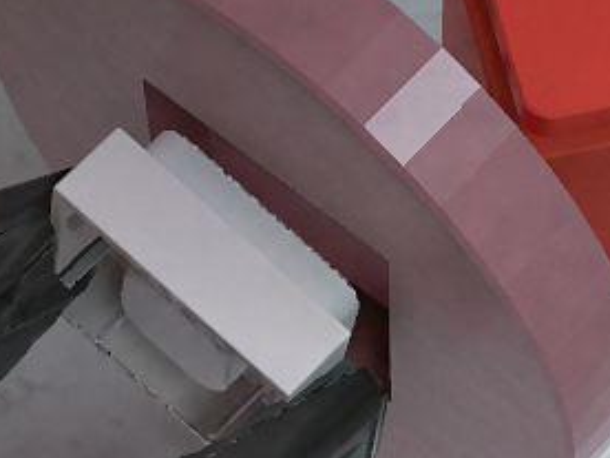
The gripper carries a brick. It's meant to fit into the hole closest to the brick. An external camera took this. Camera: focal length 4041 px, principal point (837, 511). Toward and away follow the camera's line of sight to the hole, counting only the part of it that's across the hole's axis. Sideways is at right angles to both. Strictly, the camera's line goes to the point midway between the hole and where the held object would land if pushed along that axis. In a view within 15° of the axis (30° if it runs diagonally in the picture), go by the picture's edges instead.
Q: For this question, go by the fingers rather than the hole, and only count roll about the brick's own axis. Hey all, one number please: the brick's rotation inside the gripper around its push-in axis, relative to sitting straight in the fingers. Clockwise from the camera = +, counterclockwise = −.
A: 10°

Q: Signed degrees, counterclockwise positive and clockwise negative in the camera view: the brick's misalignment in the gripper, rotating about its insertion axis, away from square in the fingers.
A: -10°

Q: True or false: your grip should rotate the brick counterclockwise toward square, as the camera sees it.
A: True

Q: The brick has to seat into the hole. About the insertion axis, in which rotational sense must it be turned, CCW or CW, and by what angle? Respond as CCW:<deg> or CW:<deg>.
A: CCW:10

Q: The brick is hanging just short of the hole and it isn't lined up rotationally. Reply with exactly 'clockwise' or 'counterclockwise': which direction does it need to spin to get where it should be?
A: counterclockwise

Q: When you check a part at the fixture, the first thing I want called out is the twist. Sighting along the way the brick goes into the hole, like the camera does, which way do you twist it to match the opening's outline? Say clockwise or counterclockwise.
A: counterclockwise

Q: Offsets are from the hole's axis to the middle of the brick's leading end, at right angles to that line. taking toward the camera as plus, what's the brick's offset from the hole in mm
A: +1.5 mm

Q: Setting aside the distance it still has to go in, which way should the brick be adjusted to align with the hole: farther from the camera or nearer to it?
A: Farther

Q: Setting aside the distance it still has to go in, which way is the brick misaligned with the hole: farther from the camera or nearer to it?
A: Nearer
